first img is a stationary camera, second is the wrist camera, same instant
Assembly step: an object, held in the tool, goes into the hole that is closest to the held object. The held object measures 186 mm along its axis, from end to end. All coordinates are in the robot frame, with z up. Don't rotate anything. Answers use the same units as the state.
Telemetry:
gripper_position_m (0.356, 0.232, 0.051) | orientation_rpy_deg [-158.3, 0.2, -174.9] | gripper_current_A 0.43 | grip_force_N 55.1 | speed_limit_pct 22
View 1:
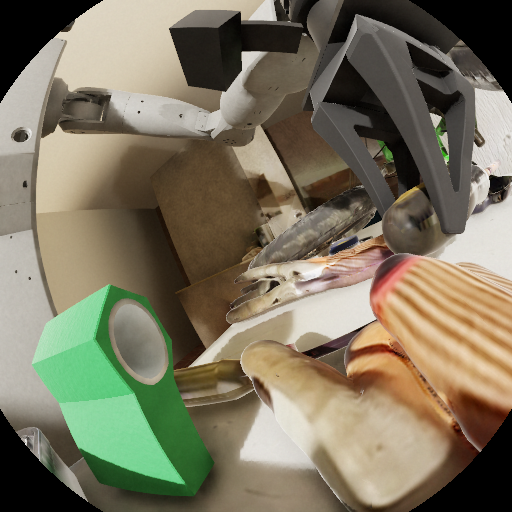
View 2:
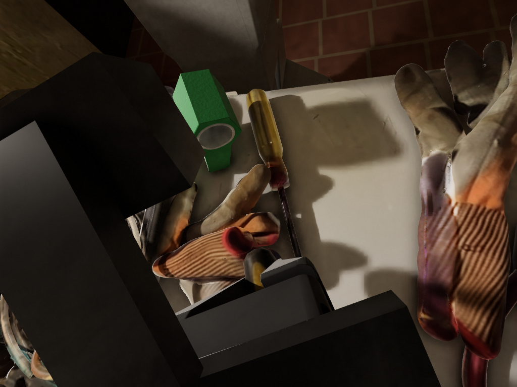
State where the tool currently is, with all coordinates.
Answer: (0.356, 0.232, 0.051)

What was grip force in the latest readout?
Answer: 55.1 N

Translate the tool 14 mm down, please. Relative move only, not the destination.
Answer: (0.000, 0.000, -0.014)
